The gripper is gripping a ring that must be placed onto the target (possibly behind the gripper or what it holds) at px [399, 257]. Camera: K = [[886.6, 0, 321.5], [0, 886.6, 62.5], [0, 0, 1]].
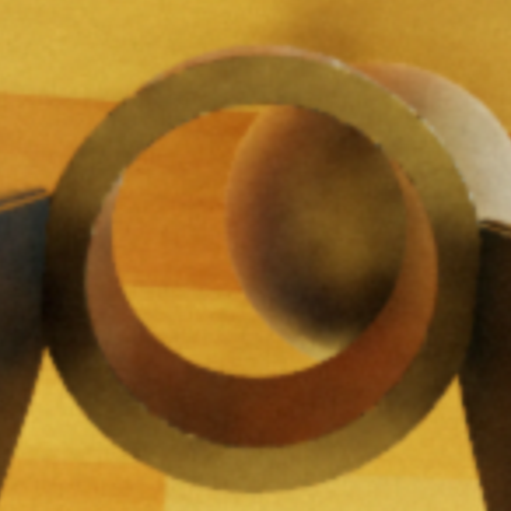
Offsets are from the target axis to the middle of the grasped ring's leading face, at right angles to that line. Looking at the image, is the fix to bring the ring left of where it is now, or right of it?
The fix is to bring it right.
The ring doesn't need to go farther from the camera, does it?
Yes, it does.
